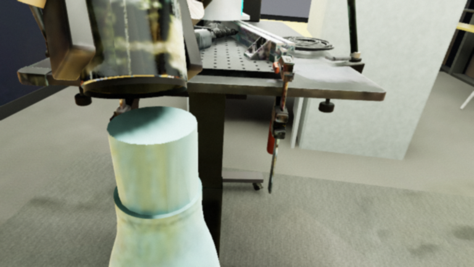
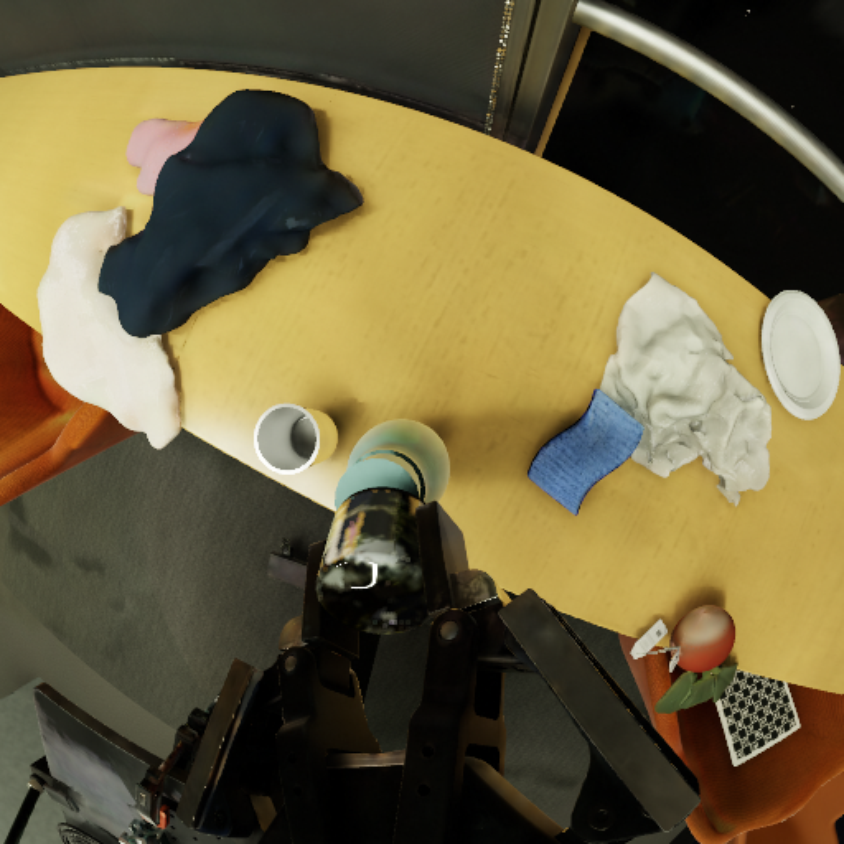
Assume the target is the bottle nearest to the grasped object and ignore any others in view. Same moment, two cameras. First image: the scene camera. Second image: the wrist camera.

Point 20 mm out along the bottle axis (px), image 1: [149, 69]
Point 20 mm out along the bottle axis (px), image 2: [369, 511]
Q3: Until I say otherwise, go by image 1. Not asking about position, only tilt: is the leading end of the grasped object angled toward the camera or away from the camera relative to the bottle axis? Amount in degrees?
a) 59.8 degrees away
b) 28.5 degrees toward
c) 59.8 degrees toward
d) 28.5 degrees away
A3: b
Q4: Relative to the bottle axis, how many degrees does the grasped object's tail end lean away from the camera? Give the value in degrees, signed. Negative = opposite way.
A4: 28.5
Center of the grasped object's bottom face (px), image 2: [386, 527]
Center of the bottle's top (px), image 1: [153, 122]
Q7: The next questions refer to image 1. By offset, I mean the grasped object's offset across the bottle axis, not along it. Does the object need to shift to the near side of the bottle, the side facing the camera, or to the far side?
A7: near
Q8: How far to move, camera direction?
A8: 7.8 mm toward the camera.
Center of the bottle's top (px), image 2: [376, 501]
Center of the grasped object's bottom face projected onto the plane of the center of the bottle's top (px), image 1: [140, 114]
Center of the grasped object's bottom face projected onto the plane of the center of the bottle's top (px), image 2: [388, 522]
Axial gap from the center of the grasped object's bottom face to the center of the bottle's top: 8.8 mm
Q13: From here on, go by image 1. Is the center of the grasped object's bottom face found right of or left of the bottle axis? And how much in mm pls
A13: Left, 4.5 mm
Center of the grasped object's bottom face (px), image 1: [138, 93]
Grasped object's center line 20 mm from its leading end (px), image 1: [132, 39]
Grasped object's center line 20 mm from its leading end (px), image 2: [381, 568]
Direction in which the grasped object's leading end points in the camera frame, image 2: [0.00, -0.46, 0.89]
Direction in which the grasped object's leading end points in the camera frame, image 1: [0.11, 0.99, 0.02]
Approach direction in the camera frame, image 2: [0.02, 0.02, 1.00]
